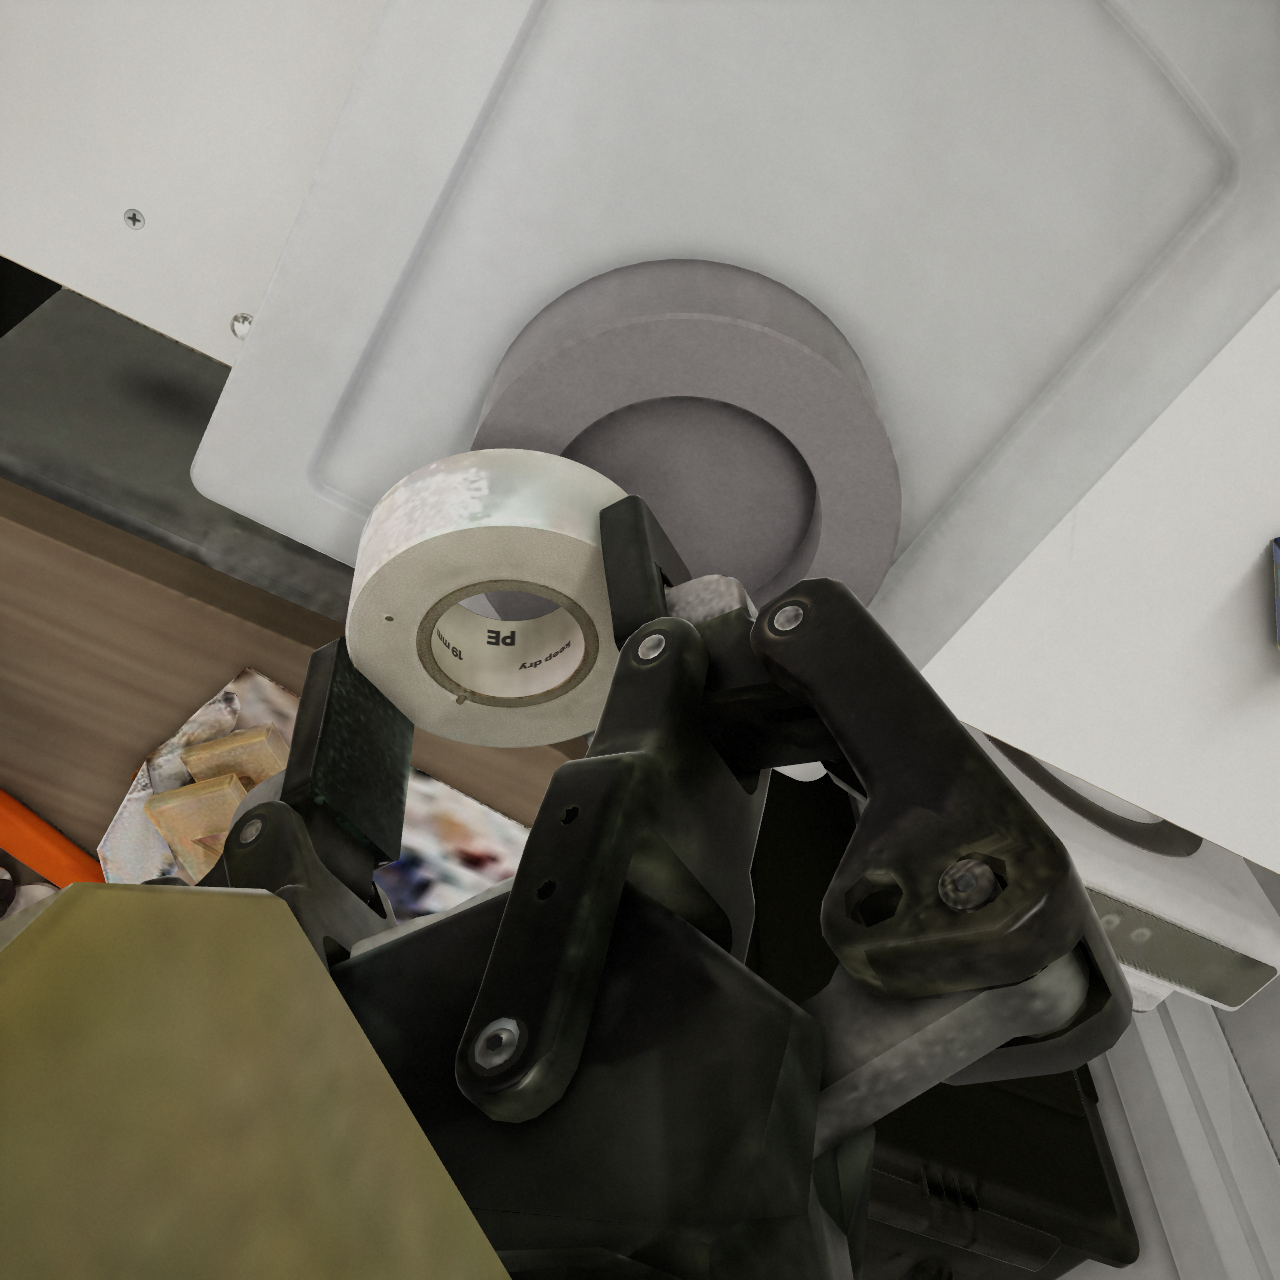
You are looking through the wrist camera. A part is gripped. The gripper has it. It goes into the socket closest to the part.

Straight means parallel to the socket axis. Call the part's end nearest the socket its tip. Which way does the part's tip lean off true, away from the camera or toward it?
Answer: Toward

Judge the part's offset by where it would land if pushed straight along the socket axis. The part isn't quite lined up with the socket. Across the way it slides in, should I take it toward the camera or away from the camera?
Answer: away

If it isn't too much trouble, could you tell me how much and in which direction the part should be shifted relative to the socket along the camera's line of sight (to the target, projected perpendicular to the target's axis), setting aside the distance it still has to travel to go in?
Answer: 5 mm away from the camera

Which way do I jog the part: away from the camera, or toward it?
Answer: away

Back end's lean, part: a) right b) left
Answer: a

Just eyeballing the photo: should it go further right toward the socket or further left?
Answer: It should go further right.
